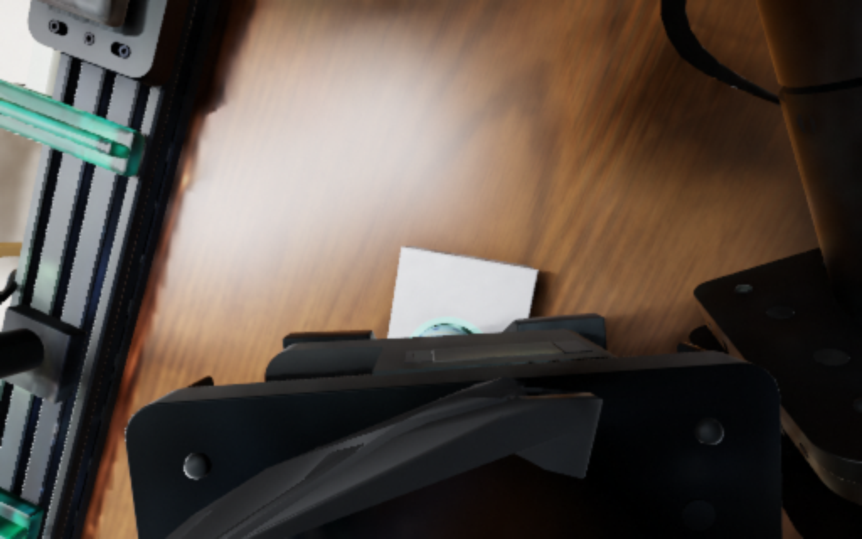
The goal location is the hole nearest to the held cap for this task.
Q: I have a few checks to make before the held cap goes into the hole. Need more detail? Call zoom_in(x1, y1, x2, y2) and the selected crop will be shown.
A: zoom_in(350, 280, 520, 450)
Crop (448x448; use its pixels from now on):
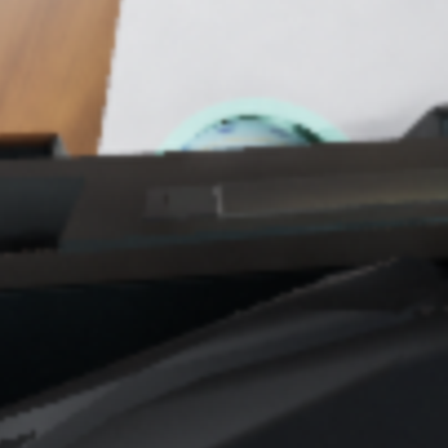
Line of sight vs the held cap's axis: 21 degrees
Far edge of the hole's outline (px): [238, 308]
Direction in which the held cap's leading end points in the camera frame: [0.01, -0.10, 1.00]
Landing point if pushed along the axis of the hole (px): [249, 204]
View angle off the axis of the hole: 21 degrees
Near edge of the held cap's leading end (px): [266, 120]
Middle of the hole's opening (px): [258, 214]
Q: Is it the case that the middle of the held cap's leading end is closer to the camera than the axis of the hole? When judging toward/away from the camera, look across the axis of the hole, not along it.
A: Yes
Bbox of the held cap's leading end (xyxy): [152, 119, 342, 303]
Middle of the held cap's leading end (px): [247, 212]
